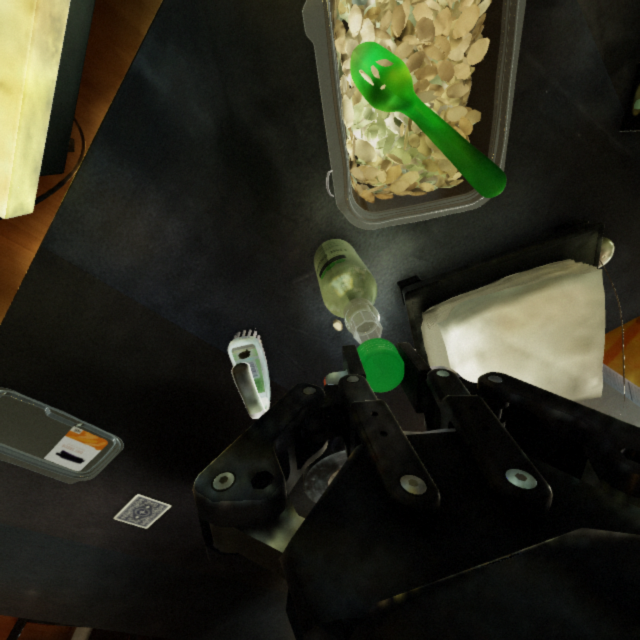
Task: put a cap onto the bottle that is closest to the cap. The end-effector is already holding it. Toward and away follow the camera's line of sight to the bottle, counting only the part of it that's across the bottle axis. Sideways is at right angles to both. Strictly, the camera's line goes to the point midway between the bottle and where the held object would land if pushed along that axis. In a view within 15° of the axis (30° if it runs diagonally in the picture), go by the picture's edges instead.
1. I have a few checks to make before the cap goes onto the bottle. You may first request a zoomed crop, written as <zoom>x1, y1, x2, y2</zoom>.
<zoom>310, 280, 440, 410</zoom>
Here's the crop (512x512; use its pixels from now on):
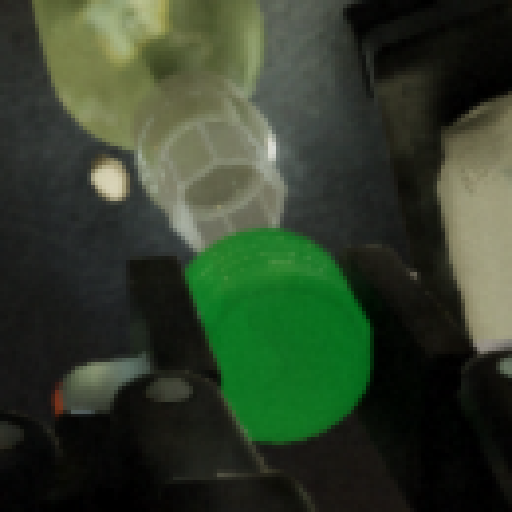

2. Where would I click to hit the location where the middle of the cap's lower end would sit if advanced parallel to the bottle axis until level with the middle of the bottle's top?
x=208, y=193

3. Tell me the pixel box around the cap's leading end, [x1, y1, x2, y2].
[170, 225, 343, 382]

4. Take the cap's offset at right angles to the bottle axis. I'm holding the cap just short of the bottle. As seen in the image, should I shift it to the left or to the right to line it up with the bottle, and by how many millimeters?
To the right, 2 mm

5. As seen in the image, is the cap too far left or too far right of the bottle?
Too far left

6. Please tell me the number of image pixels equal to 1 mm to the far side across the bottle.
4.9

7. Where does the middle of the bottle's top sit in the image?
x=228, y=207

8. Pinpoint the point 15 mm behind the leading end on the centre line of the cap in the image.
x=278, y=353

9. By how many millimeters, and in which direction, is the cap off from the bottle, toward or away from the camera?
4 mm toward the camera

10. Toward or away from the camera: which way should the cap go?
Away from the camera

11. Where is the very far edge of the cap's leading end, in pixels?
x=288, y=375

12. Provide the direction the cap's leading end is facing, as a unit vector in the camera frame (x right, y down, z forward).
[-0.01, -0.31, 0.95]

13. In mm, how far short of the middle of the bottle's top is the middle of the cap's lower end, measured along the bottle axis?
32 mm

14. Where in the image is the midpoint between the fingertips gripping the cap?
x=256, y=311

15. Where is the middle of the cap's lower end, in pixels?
x=257, y=305

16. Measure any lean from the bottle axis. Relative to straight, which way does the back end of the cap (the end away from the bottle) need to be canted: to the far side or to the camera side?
Far side
